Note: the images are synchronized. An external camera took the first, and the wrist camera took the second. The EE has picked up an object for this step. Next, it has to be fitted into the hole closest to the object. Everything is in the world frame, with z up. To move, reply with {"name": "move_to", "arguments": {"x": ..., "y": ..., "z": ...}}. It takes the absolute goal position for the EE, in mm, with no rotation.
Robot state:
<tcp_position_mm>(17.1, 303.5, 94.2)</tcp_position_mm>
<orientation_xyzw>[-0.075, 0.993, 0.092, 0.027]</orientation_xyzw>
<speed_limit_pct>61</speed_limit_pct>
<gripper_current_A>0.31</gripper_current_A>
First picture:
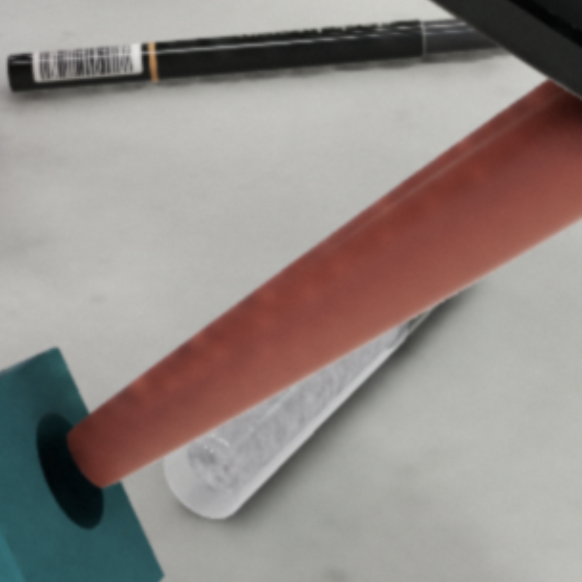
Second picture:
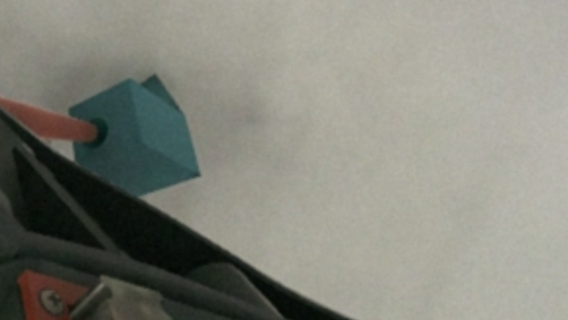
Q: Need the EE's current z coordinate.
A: 94.2 mm
